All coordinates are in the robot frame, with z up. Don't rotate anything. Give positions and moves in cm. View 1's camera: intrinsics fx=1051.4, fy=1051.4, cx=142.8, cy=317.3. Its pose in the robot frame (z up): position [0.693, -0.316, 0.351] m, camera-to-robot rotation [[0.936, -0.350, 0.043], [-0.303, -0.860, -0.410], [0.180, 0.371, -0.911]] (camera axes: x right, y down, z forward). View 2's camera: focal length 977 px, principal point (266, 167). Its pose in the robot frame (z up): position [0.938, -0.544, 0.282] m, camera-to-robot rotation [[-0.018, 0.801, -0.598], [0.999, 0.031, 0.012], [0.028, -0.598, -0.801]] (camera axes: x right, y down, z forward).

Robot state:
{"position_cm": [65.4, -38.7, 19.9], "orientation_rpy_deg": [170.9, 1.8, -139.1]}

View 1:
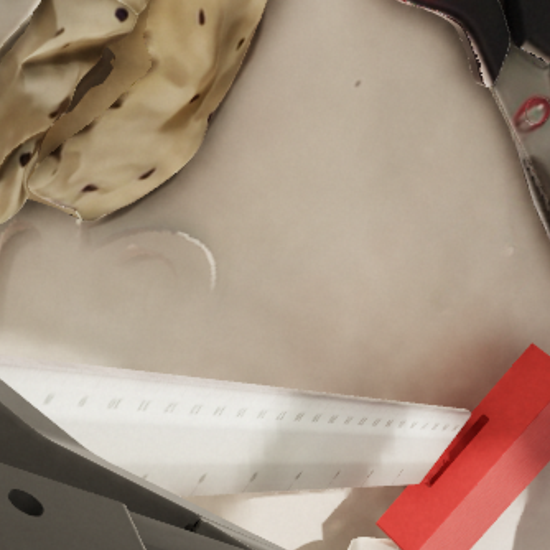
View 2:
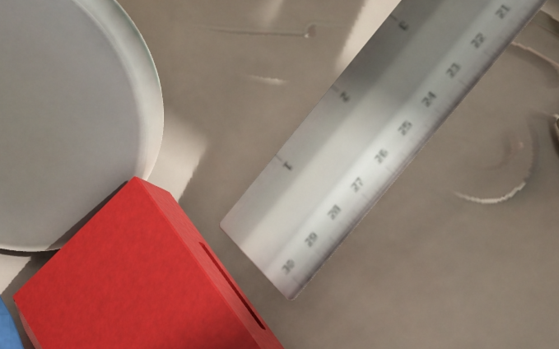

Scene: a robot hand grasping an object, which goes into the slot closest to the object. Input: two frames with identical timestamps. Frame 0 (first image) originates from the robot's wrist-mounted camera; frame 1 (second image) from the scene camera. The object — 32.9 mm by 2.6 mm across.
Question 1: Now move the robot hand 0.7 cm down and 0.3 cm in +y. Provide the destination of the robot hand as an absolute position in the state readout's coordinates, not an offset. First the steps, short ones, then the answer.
Now at [65.4, -38.7, 19.9]
Move by [0.0, 0.3, -0.7]
x: 65.4 + 0.0 = 65.4
y: -38.7 + 0.3 = -38.4
z: 19.9 - 0.7 = 19.2
Answer: [65.4, -38.4, 19.2]
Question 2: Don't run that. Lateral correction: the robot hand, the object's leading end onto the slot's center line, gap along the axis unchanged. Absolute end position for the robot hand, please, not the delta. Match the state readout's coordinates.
[65.5, -38.7, 20.0]
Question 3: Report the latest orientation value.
[170.9, 1.8, -139.1]
